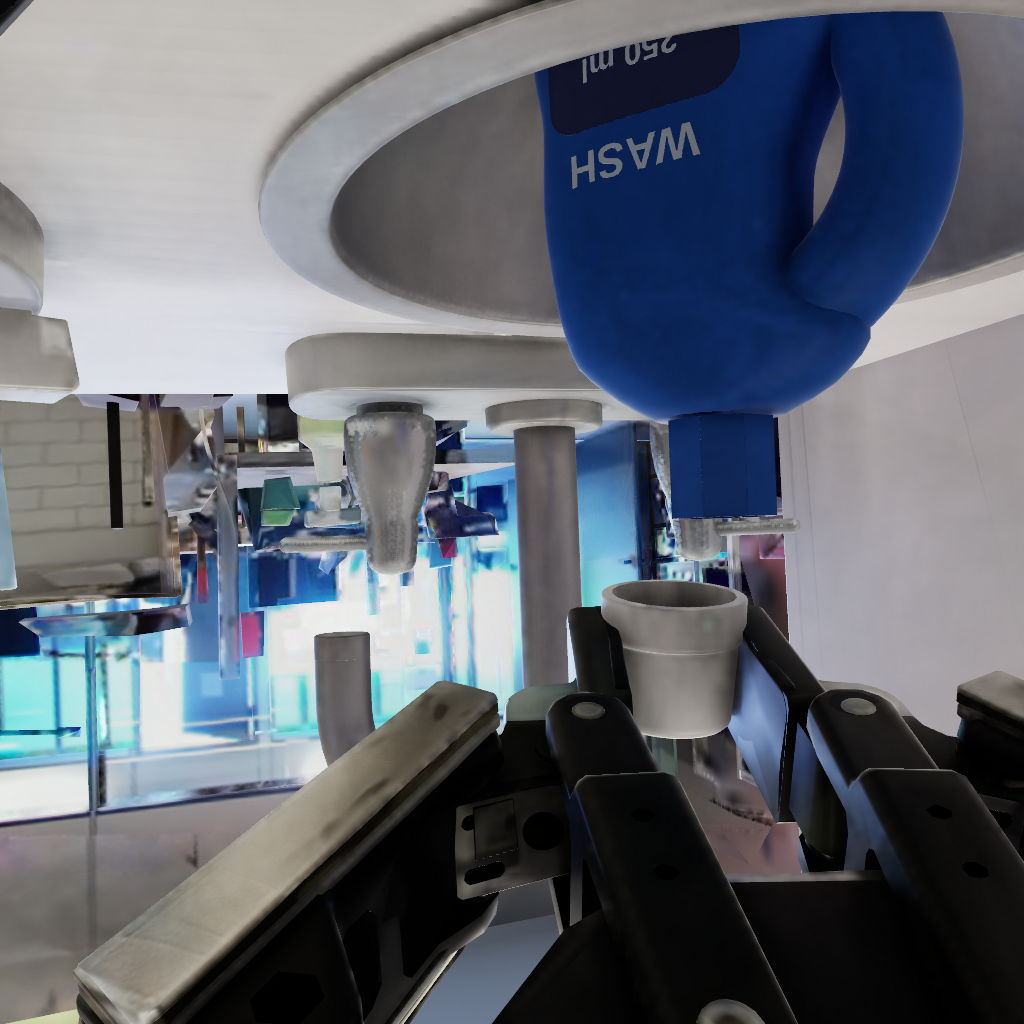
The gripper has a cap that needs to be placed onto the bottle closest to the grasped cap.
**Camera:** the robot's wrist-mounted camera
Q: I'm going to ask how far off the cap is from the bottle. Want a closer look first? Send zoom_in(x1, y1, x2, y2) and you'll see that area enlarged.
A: zoom_in(510, 360, 910, 760)
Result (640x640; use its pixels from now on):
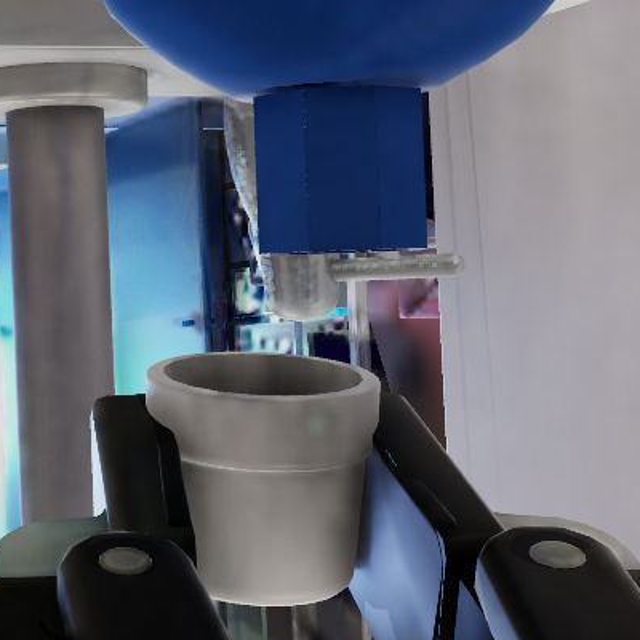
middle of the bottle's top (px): x=341, y=252
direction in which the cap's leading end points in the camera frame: [0.01, -0.99, -0.12]
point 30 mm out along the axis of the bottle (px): x=353, y=510
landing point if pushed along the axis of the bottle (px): x=256, y=254
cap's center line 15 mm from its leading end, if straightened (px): x=268, y=510
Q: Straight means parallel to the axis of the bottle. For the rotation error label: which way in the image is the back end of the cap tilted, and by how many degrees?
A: Left, 4.5°
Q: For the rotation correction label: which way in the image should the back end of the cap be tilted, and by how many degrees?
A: Right, 4.5°
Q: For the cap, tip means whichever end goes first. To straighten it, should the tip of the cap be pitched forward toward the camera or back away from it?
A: The tip should be pitched back away from the camera.
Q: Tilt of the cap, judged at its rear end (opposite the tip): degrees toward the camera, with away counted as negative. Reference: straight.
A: -8.5°
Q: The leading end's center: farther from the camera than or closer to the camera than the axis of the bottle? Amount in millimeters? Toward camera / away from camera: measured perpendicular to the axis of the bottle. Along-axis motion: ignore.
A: Can't tell exactly from this view: somewhere between 27.0 mm closer and 5.0 mm closer. I'd look again from closer, or from another side.
